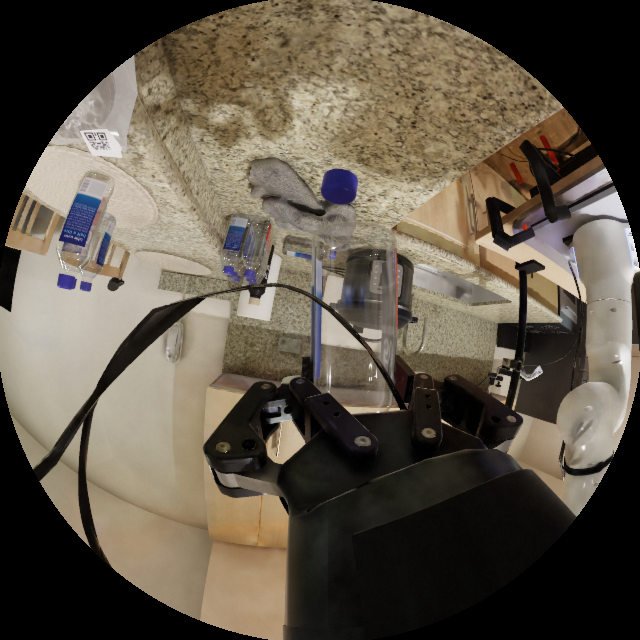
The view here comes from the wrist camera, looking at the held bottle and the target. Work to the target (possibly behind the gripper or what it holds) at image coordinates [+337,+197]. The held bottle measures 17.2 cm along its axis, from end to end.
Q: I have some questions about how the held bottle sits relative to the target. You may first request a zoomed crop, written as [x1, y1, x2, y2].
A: [220, 100, 460, 340]
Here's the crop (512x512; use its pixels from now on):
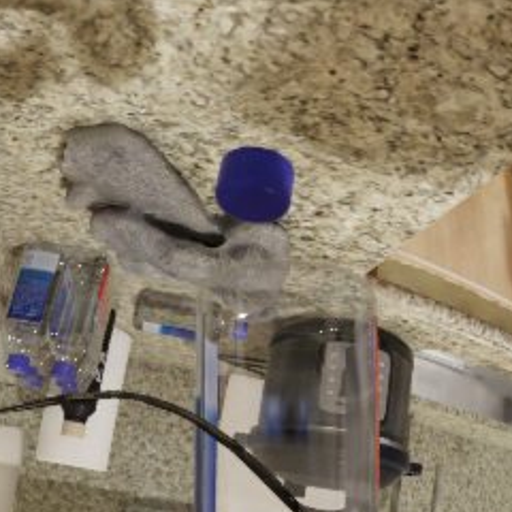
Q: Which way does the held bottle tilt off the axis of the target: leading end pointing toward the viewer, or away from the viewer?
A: Toward
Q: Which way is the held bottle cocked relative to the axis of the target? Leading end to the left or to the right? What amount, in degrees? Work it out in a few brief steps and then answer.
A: Leading end at (284, 284)
50 mm back along its center line: (285, 419)
If it were straight, that would be at (264, 416)
The difference has a component of 21.5 px to the right
At about 2.89 px/mm, that's 21.5 / 2.89 = 7.4 mm
Its back end leans asin(7.4 / 50) = 9° that way, so its leading end points to the left
So: Left, 9 degrees
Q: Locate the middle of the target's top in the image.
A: (251, 207)
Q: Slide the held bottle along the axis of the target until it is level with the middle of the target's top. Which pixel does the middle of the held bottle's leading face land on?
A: (294, 210)
